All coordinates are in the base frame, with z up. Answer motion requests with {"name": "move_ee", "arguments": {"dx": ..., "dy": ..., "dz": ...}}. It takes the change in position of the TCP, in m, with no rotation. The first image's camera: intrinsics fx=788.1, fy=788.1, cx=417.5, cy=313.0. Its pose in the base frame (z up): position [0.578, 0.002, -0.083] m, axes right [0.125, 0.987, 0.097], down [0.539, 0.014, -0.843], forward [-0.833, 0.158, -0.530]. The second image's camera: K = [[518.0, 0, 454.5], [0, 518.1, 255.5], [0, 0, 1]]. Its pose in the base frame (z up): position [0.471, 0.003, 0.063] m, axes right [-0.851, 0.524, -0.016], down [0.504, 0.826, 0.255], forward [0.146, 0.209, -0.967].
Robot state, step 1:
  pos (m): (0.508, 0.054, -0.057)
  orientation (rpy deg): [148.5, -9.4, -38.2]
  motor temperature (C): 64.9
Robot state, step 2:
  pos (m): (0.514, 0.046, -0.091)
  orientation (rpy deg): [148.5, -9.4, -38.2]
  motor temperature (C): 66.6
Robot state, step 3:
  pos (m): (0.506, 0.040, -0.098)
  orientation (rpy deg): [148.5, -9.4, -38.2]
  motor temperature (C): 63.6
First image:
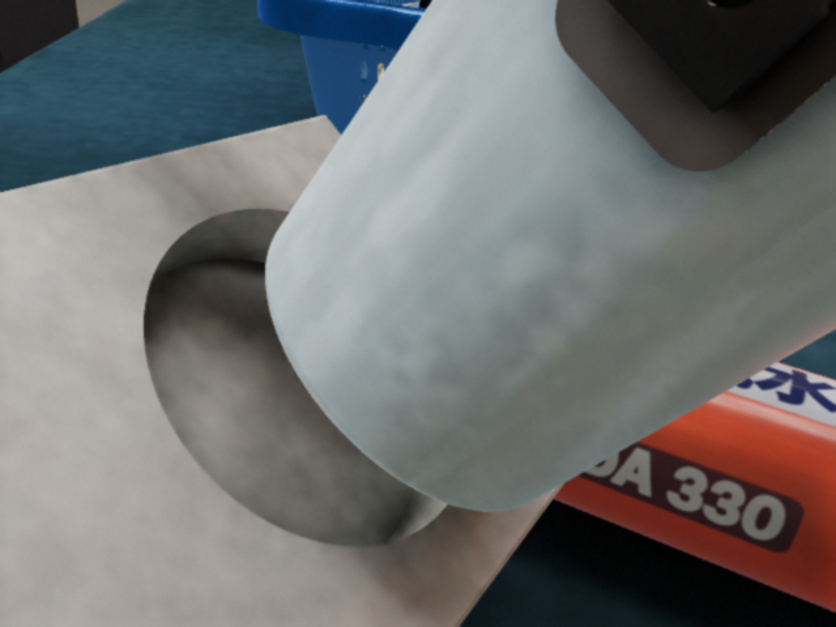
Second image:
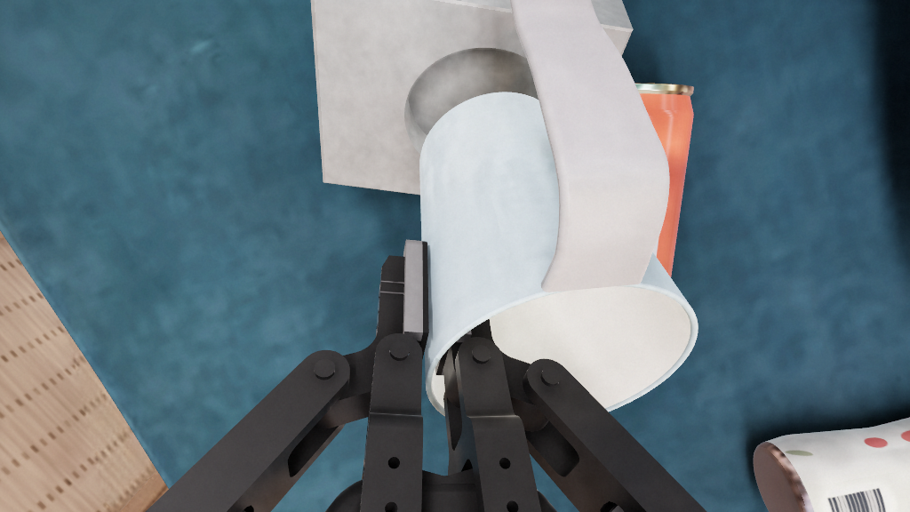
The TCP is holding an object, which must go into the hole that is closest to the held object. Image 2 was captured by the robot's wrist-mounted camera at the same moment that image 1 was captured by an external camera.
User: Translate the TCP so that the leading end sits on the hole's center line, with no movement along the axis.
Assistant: {"name": "move_ee", "arguments": {"dx": 0.000, "dy": -0.009, "dz": 0.005}}

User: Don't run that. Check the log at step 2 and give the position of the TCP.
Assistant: (0.514, 0.046, -0.091)

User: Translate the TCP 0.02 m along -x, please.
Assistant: {"name": "move_ee", "arguments": {"dx": -0.020, "dy": 0.000, "dz": 0.000}}
